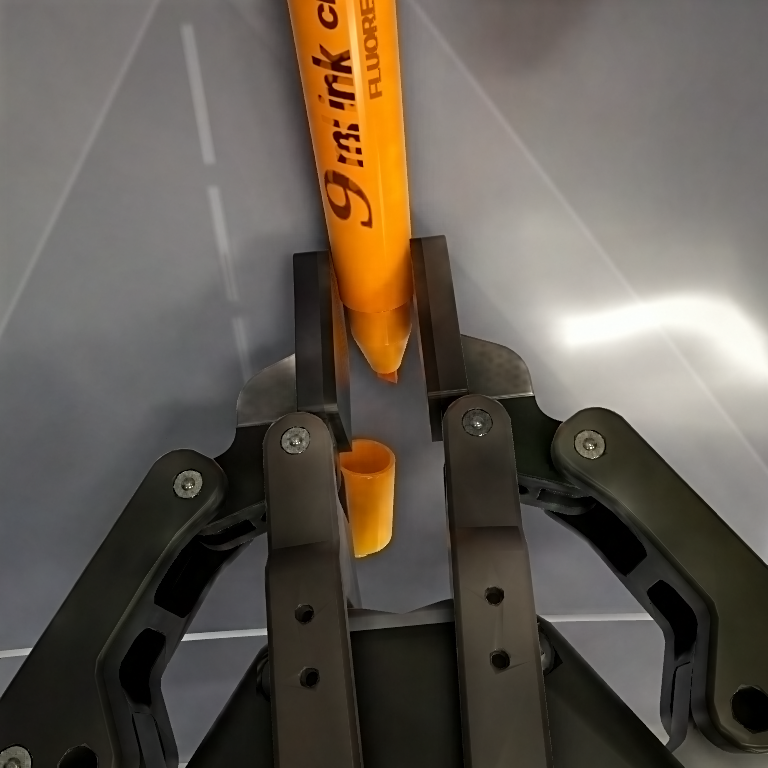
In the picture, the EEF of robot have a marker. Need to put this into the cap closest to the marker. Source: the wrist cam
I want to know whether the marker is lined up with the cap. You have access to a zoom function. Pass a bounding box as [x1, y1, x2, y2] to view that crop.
[250, 260, 510, 520]
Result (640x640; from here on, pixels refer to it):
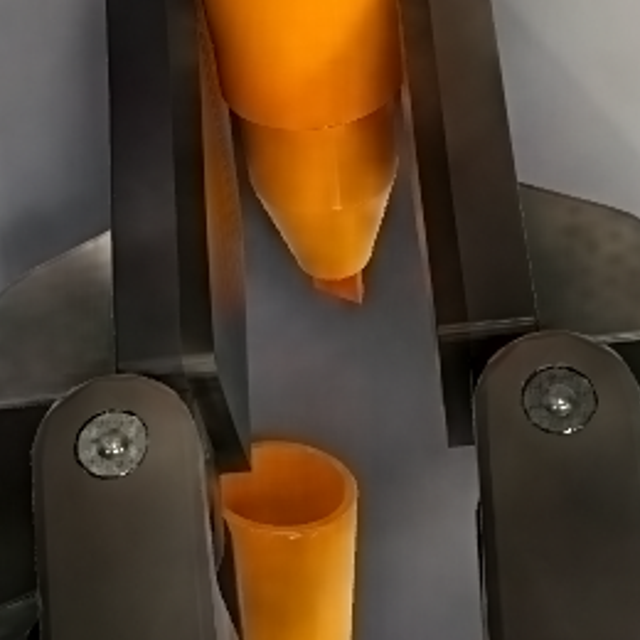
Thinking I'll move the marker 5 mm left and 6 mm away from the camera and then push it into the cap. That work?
No. That move goes the wrong way. Swing the marker's rear end 9 degrees right and 11 degrees away from the camera, pivoting on its leading end. Move the marker 5 mm left and 6 mm toward the camera. Then guide it straight in.
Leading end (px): (345, 297)
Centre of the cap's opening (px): (279, 485)
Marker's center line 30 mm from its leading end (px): (314, 39)
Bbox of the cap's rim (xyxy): [213, 446, 346, 526]
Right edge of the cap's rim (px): (346, 490)
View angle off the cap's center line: 54 degrees
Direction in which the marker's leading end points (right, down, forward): [0.10, 0.75, 0.65]
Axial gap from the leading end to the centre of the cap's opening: 20 mm
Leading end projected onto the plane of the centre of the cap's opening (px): (329, 457)
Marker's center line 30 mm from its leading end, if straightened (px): (372, 11)
